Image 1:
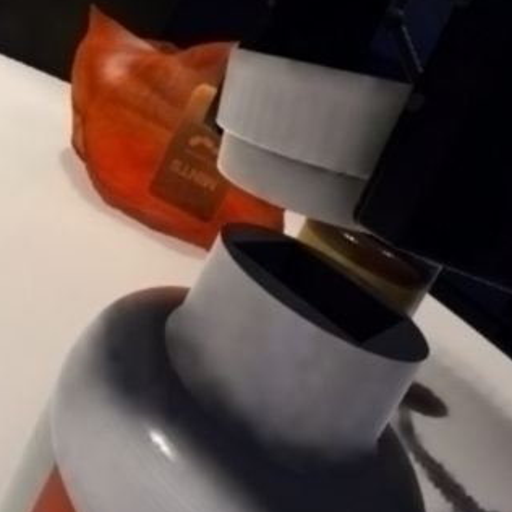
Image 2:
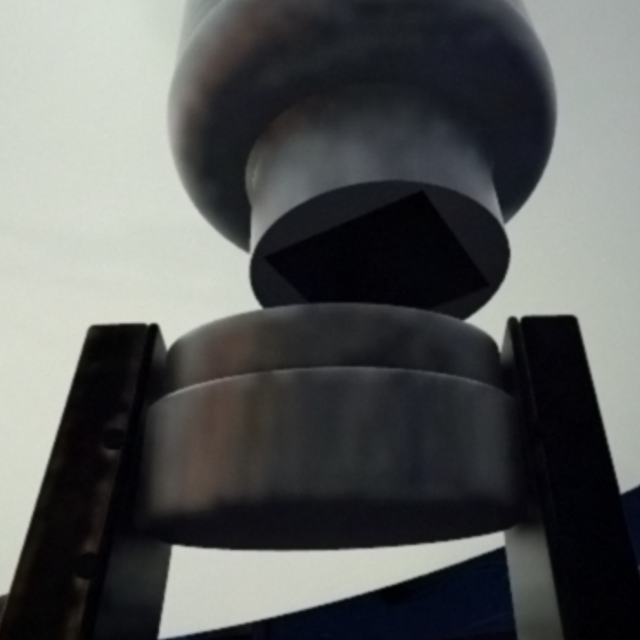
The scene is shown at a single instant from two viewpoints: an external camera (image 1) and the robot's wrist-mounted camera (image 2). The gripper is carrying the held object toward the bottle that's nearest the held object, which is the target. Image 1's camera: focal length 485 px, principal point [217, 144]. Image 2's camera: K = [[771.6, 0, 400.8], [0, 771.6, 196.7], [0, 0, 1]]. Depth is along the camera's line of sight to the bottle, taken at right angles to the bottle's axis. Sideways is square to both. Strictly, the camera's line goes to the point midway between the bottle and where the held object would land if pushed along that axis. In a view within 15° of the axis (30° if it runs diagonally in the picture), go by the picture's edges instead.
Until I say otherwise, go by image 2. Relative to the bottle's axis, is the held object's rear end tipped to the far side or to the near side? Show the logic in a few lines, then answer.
If it were straight, the held object would be seen about 58° from end-on
It's seen about 72° from end-on
Its rear end leans 72 - 58 = 14° to the far side, so its leading end points to the near side
=> far side
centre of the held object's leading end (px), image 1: [335, 187]
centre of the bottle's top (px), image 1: [320, 281]
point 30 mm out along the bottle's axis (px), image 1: [426, 90]
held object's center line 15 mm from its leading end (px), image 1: [361, 89]
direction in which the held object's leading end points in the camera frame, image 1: [-0.20, 0.96, 0.20]
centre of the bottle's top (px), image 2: [381, 273]
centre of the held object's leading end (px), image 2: [335, 365]
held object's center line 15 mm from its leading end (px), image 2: [335, 509]
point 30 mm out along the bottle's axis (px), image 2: [409, 518]
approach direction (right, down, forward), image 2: [-0.11, -0.71, 0.69]
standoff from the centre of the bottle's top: 12.3 mm
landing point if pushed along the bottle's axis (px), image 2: [331, 278]
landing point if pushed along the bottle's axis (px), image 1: [297, 258]
